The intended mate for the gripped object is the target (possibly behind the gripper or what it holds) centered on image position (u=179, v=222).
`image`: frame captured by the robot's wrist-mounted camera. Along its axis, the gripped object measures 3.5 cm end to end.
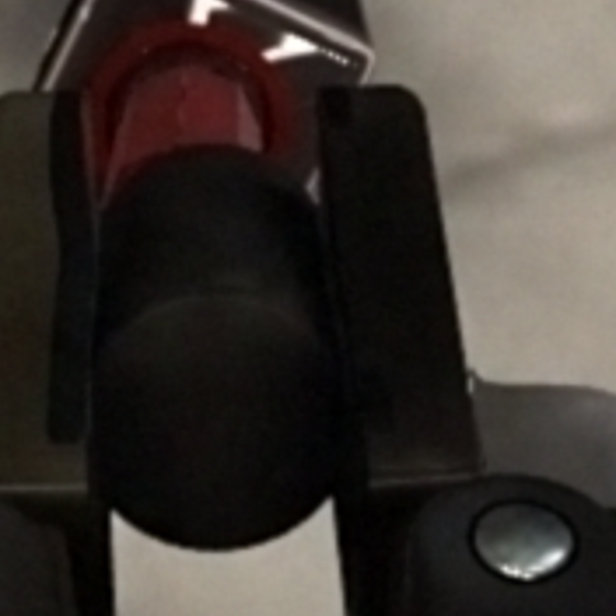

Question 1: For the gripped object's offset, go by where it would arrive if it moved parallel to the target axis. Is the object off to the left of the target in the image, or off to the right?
It's off to the right.
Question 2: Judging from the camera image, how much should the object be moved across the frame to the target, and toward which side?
3 mm toward the left
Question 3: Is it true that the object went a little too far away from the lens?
No
